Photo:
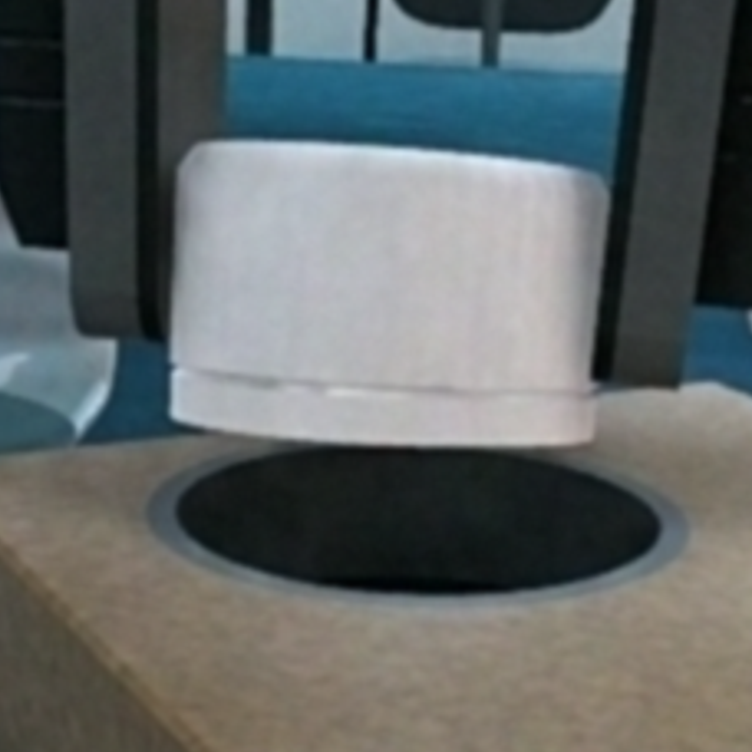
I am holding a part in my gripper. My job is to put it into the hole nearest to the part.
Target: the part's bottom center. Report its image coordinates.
[380, 433]

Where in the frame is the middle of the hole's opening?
[418, 511]

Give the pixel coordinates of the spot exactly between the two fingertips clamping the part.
[395, 254]

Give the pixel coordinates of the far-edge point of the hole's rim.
[419, 444]

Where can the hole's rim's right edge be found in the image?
[661, 521]

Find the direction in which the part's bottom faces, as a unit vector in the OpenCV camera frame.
[-0.08, 0.98, 0.21]

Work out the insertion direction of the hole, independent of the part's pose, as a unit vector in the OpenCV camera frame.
[-0.04, 0.93, 0.38]

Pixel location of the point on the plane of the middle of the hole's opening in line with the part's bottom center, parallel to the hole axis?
[377, 506]

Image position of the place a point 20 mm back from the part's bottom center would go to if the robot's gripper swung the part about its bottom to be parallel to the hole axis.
[390, 166]

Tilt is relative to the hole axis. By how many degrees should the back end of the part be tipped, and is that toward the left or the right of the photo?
1.8°, toward the left.

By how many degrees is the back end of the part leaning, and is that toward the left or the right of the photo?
1.8°, toward the right.

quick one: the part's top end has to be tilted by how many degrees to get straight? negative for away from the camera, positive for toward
+10.2°
